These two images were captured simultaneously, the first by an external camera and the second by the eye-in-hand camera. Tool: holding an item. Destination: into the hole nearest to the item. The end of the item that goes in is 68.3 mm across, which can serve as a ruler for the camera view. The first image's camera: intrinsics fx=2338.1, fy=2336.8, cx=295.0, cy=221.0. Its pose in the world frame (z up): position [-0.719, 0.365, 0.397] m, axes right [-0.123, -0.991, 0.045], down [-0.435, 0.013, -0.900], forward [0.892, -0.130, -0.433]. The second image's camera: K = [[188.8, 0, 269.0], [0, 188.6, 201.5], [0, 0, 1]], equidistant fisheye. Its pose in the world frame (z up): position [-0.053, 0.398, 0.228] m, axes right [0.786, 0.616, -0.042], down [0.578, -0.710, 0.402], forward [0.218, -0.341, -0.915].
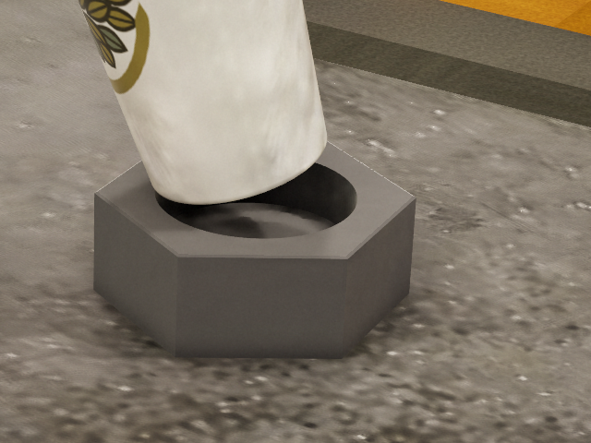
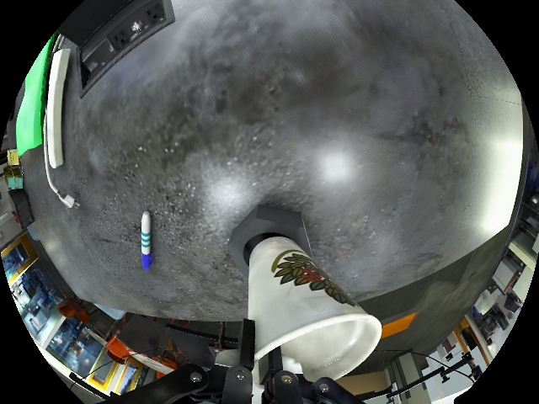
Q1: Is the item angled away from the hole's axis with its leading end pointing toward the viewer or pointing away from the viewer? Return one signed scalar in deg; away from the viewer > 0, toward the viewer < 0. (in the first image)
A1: 1
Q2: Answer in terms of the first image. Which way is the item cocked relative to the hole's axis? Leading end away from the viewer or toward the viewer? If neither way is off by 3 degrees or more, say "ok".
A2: ok
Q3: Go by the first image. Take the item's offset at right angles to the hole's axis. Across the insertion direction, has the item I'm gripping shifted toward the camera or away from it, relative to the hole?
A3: It has shifted away from the camera.
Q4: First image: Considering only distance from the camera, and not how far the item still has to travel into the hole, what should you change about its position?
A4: Move it closer to the camera
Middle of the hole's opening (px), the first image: (256, 193)
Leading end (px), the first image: (240, 163)
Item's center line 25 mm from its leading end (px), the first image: (222, 101)
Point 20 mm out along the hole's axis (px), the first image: (258, 143)
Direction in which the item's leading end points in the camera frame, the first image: [0.25, 0.87, 0.43]
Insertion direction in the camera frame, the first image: [-0.04, 0.90, 0.43]
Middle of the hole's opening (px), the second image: (271, 256)
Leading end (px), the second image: (275, 260)
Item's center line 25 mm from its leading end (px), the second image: (279, 270)
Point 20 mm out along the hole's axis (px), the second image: (270, 266)
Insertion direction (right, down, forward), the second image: [0.04, -0.40, 0.91]
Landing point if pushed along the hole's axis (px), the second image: (275, 254)
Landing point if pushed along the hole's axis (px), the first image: (239, 190)
